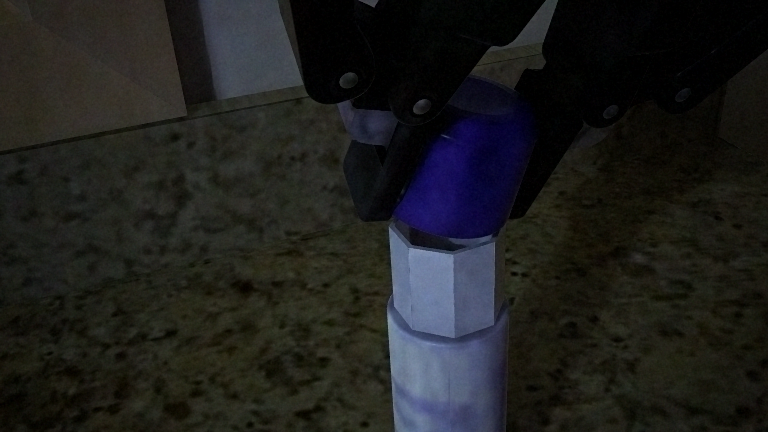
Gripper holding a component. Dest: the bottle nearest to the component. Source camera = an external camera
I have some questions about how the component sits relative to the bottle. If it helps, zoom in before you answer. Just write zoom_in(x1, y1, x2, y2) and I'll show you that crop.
zoom_in(330, 50, 580, 300)
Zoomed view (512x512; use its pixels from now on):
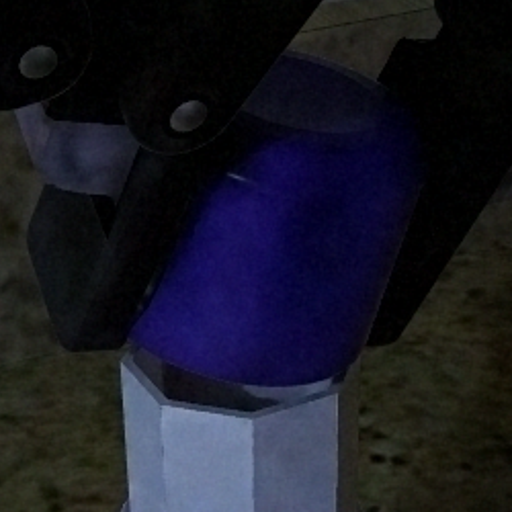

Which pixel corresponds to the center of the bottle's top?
(239, 352)

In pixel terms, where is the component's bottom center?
(226, 313)

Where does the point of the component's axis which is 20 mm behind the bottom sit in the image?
(264, 175)

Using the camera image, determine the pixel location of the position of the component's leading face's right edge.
(362, 340)

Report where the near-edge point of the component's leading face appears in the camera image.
(228, 388)

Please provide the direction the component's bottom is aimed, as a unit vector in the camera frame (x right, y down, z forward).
[-0.19, 0.84, 0.51]

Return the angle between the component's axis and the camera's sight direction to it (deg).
61.0

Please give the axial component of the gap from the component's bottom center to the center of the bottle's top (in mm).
6

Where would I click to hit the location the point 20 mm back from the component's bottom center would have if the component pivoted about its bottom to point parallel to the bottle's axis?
(223, 172)

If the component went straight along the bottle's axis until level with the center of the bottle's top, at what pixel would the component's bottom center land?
(228, 355)

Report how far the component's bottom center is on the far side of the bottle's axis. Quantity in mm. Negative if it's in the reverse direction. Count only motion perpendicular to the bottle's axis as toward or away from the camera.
-1

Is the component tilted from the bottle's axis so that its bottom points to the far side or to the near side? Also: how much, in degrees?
0.1° to the far side

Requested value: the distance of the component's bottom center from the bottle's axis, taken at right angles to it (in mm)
2
